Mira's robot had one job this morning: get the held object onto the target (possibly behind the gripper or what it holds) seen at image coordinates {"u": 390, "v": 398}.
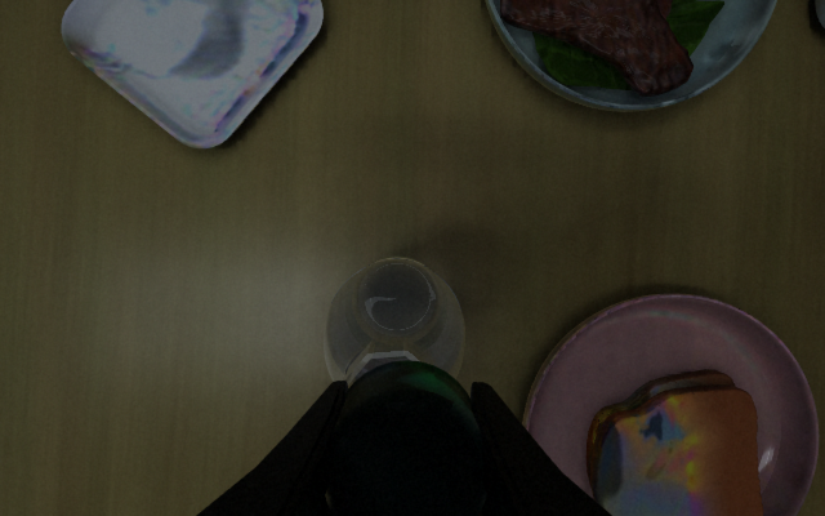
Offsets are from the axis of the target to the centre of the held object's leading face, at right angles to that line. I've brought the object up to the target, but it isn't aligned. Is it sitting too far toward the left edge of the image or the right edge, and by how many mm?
The right edge, 3.6 mm
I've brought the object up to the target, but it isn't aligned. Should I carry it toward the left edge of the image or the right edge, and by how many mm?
The left edge, 3.6 mm
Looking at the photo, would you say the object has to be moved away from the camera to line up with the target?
No
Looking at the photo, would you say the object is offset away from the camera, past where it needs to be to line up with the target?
Yes
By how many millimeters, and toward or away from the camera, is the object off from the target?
3.5 mm away from the camera.
